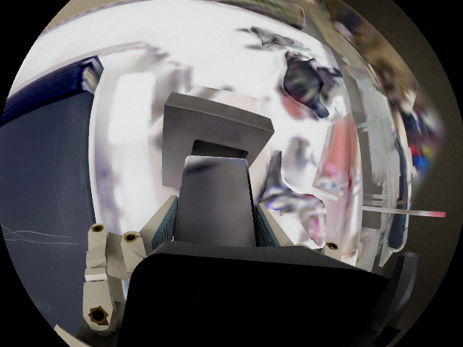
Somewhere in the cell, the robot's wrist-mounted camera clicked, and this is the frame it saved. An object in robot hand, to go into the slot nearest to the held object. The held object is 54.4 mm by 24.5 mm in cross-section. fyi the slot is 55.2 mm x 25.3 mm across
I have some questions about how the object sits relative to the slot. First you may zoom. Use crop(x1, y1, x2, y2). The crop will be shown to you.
crop(110, 100, 270, 260)
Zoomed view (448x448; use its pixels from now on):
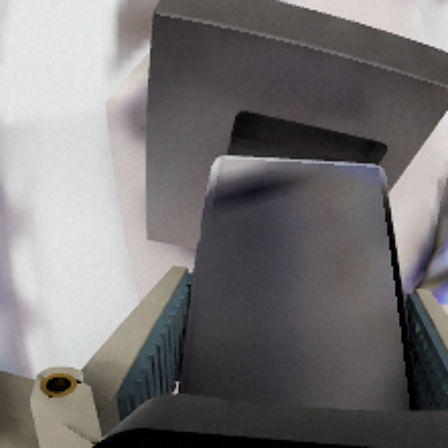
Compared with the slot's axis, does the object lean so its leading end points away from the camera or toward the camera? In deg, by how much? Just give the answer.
Away, 5 degrees
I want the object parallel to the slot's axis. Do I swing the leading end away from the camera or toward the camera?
Toward
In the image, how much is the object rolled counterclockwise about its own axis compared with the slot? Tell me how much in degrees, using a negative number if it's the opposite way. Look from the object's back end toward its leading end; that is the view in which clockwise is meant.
12
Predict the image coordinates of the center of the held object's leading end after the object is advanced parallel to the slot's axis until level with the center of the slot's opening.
[299, 143]
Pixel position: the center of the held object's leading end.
[297, 182]
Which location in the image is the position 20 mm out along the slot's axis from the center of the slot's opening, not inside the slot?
[304, 195]
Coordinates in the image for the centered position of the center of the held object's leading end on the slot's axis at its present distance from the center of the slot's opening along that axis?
[304, 189]
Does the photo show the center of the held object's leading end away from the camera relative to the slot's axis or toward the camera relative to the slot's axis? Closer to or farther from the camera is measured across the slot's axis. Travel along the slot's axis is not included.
Toward
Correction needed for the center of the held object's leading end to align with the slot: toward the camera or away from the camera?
Away
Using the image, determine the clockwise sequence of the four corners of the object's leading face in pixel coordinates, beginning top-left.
[215, 152], [383, 162], [369, 209], [220, 201]
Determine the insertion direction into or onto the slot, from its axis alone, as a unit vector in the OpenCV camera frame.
[-0.02, -0.81, 0.58]
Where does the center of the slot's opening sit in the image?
[306, 150]
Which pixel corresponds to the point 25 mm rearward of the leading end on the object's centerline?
[296, 244]
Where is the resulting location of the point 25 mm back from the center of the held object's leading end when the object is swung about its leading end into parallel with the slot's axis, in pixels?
[294, 248]
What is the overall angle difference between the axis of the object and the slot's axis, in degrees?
5 degrees
